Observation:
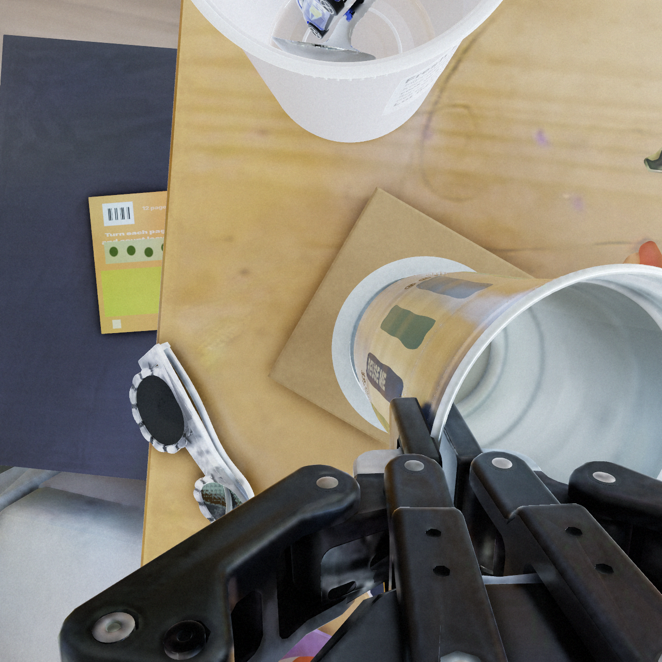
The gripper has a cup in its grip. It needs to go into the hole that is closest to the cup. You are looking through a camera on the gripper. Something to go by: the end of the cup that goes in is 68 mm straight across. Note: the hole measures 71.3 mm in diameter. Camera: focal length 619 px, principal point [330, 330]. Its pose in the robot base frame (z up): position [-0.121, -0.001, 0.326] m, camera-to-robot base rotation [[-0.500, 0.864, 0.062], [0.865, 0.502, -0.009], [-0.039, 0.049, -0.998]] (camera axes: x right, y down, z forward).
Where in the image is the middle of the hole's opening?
[423, 349]
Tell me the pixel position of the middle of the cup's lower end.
[424, 346]
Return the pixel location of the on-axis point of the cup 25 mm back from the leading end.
[447, 360]
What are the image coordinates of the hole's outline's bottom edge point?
[423, 422]
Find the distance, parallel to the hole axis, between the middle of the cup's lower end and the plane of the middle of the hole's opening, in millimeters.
Hard to tell when looking along the axis: roughly 19 to 50 mm. A look from the side would help.
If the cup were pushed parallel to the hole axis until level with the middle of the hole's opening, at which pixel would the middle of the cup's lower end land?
[418, 343]
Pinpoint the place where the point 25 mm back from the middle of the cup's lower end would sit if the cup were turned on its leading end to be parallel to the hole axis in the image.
[431, 351]
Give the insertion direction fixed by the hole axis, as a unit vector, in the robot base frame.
[0.00, 0.00, -1.00]
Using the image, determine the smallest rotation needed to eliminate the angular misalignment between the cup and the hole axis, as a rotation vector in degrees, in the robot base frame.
[18, 0, 0]
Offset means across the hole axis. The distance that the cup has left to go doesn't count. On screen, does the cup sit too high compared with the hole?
Yes
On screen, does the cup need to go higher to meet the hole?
No
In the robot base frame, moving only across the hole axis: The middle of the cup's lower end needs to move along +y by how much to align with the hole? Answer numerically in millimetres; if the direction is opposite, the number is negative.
3
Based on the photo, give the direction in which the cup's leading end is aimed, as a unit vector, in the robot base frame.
[0.00, -0.31, -0.95]
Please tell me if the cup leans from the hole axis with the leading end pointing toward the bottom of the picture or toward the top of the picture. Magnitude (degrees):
9 deg up
